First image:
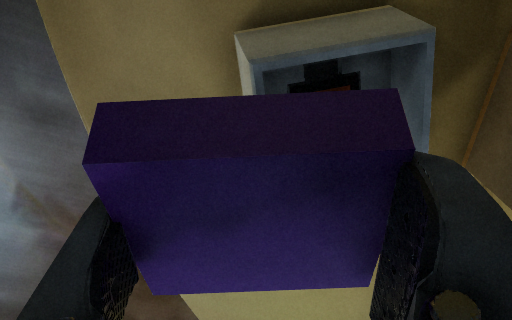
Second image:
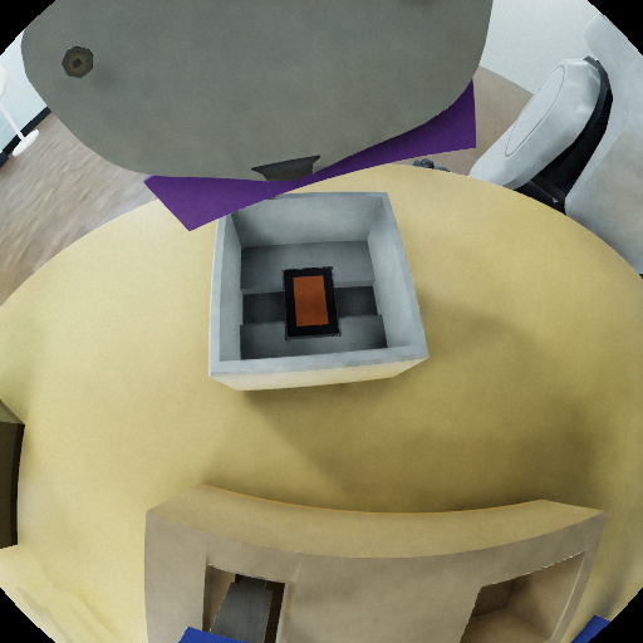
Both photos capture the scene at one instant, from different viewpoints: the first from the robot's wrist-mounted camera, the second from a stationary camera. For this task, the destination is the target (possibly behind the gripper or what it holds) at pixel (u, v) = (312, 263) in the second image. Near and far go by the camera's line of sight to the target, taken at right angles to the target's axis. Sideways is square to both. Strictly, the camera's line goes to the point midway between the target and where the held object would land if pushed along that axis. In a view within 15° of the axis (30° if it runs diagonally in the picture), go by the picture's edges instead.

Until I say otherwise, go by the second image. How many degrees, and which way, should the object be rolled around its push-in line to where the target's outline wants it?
2° counterclockwise.
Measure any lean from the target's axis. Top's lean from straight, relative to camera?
9° away from the camera.
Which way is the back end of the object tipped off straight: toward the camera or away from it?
The back end is tipped away from the camera.
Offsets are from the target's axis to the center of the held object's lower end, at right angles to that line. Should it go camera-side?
Yes.
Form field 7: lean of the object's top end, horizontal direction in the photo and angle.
Left, 23°
